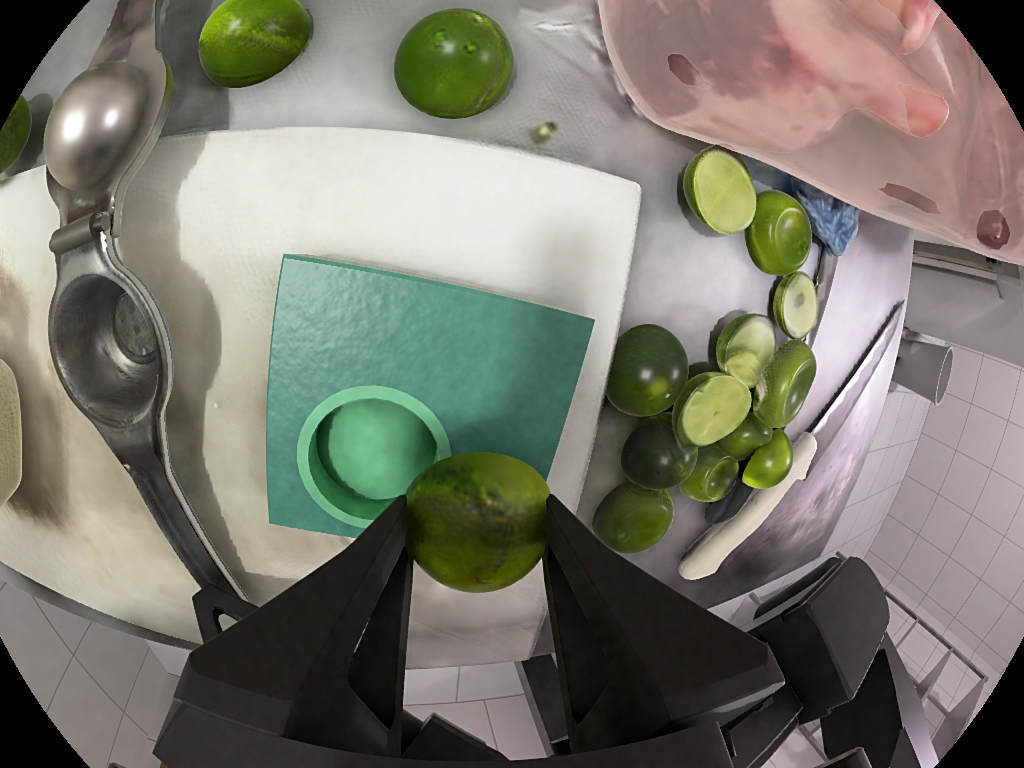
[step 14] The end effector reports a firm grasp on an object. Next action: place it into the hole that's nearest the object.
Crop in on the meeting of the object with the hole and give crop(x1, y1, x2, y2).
crop(160, 200, 650, 690)
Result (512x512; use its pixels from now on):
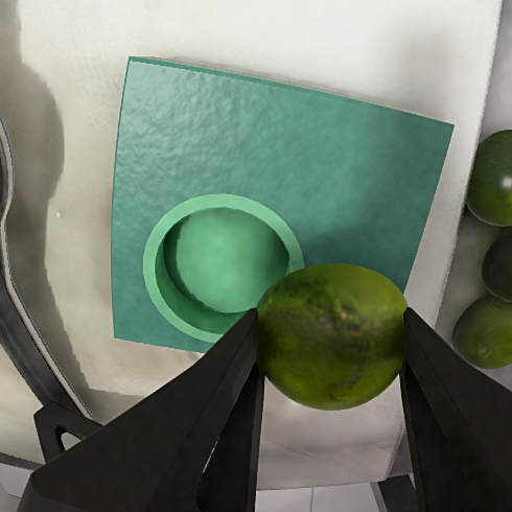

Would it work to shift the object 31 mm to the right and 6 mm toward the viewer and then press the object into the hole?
No. That move goes the wrong way. Swing the object's rear end 7 degrees to the right and 6 degrees toward the viewer, pivoting on its leading end. Move the object 31 mm to the left and 6 mm toward the viewer. Then guide it straight in.

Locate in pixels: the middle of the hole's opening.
(222, 276)

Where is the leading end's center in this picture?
(331, 330)

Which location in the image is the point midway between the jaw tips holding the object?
(330, 325)

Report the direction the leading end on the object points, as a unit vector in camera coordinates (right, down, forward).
[-0.12, -0.40, 0.91]

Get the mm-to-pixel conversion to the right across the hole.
3.0

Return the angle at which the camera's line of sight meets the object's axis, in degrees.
43 degrees

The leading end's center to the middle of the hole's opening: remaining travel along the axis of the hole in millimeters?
25 mm

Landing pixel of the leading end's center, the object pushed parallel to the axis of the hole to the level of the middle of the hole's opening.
(318, 286)
